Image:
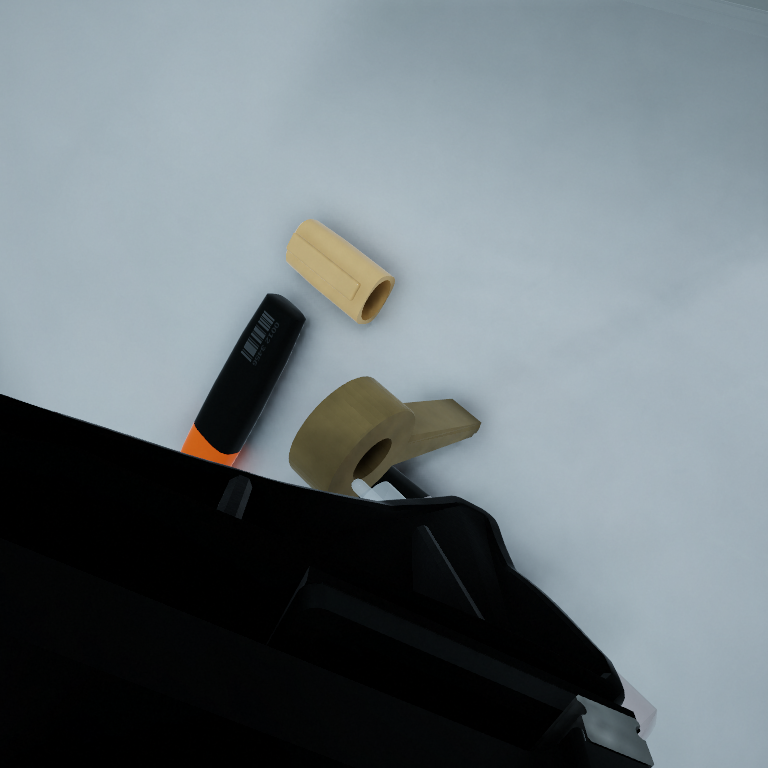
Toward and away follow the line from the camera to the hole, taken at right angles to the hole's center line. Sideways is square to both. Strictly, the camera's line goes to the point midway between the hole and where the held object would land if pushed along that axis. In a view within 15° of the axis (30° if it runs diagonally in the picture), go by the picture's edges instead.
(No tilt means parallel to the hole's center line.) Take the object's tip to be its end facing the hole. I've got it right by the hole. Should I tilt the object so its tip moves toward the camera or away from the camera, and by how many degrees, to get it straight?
Tip toward the camera, 3.7°
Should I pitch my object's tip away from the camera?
No.
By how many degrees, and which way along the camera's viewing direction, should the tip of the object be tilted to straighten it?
3.7° toward the camera
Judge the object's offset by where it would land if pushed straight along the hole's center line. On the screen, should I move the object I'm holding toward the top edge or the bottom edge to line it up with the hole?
top
